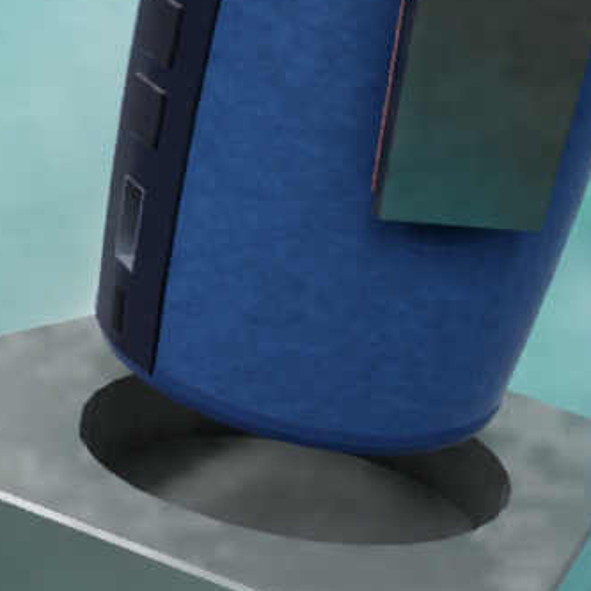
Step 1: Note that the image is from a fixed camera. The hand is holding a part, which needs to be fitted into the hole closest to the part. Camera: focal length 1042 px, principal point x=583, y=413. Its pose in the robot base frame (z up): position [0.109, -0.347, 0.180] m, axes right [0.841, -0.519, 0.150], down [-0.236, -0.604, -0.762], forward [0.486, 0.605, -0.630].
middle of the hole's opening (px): x=308, y=442
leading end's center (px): x=309, y=349
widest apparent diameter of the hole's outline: 436 px
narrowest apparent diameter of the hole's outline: 164 px
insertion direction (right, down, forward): [-0.27, 0.91, 0.30]
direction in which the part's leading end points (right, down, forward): [-0.34, 0.85, 0.40]
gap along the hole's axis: 14.0 mm
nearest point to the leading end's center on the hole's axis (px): x=323, y=371
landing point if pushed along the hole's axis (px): x=295, y=417
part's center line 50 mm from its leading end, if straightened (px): x=365, y=81
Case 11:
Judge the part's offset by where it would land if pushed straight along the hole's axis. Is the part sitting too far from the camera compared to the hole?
Yes
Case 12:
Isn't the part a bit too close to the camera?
No
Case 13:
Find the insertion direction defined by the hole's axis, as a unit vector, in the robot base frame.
[-0.30, -0.23, -0.93]
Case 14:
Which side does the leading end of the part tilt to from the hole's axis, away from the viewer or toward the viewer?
away
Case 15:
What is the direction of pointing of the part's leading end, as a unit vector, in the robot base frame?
[-0.29, -0.09, -0.95]
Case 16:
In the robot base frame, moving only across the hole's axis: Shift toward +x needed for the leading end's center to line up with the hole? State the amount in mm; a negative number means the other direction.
-1.4
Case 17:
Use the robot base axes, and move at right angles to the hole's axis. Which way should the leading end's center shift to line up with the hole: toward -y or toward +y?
-y
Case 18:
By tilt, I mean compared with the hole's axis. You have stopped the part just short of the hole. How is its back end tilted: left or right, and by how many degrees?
Right, 3°
